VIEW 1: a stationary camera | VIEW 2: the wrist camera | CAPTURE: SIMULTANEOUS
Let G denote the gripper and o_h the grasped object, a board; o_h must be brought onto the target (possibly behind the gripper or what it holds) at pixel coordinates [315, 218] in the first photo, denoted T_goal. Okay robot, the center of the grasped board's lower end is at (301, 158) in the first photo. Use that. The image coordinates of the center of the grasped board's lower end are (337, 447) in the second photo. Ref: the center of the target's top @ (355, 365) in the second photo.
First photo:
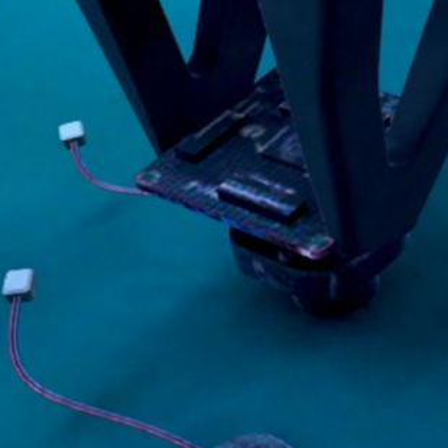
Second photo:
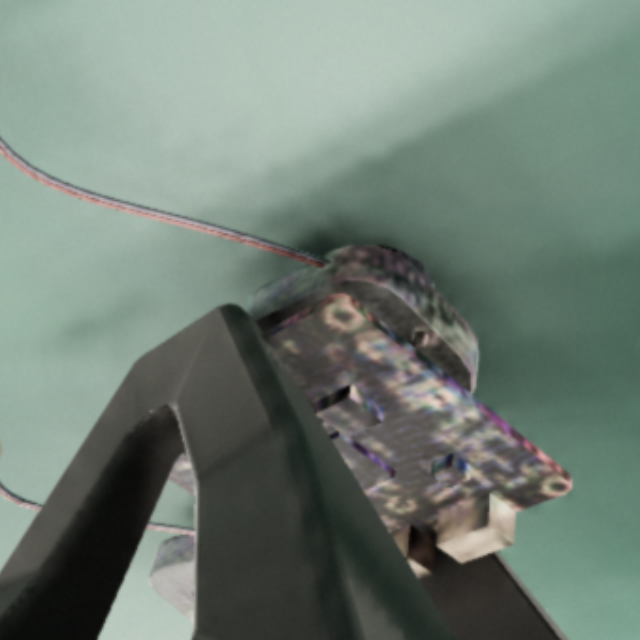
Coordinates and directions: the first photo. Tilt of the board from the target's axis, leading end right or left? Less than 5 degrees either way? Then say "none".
none
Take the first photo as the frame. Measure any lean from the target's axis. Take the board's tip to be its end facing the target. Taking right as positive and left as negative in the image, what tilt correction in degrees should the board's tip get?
2°
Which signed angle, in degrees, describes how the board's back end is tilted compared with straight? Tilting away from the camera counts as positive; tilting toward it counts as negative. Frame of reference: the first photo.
-2°
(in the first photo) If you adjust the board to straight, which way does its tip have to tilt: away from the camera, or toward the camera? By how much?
Toward the camera, 2 degrees
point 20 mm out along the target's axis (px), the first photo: (292, 116)
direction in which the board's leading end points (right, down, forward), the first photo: [0.12, 0.82, 0.56]
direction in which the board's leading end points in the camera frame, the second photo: [0.10, -0.76, 0.64]
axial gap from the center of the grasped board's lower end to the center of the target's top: 12.1 mm
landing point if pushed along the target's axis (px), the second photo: (354, 367)
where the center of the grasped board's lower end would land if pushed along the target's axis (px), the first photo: (315, 220)
